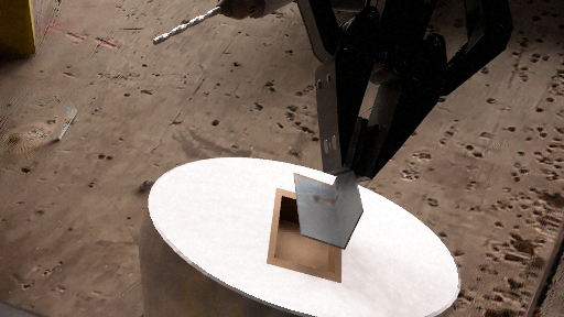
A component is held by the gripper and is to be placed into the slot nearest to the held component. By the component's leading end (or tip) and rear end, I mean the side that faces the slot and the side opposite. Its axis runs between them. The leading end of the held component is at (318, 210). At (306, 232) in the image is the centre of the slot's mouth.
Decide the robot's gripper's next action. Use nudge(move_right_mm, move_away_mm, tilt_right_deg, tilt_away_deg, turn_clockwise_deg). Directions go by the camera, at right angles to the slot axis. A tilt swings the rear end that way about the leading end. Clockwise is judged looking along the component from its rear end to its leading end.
nudge(-1.5, 0.8, -7, 1, 7)
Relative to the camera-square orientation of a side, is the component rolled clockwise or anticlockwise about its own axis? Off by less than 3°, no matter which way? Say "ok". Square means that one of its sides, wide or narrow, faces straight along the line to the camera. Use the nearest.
anticlockwise
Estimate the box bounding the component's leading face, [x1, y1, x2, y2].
[293, 173, 344, 250]
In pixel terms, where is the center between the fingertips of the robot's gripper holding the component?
(346, 173)
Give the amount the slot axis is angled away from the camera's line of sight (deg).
64
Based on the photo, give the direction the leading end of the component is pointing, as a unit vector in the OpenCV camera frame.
[-0.38, 0.83, 0.41]
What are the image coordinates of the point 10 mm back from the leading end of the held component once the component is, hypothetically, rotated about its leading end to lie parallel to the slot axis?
(325, 187)
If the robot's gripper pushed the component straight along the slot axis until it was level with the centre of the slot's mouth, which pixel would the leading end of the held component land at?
(310, 234)
